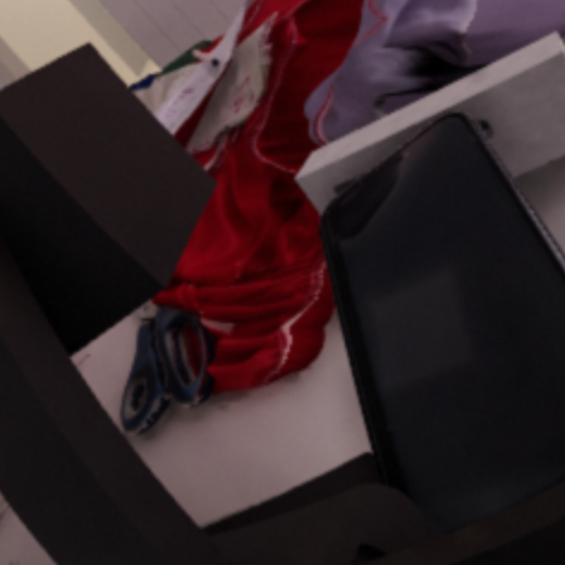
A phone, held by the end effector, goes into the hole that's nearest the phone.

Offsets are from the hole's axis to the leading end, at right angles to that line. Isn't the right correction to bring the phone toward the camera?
No
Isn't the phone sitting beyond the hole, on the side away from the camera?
No
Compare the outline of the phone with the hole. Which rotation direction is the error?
Counterclockwise
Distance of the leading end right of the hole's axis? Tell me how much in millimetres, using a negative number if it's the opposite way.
-9.2
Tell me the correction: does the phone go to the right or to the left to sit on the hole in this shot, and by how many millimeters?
To the right, 9.2 millimeters
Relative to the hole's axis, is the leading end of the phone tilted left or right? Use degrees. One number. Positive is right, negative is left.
-26
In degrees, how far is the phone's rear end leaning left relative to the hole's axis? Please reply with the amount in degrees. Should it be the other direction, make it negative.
-26
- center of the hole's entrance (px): [410, 164]
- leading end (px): [389, 162]
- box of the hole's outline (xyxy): [331, 117, 496, 204]
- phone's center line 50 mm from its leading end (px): [421, 241]
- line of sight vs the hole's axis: 31°
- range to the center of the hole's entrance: 26.0 cm
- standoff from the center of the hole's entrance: 13.2 mm
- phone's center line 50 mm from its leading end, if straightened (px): [364, 228]
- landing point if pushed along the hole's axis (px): [394, 148]
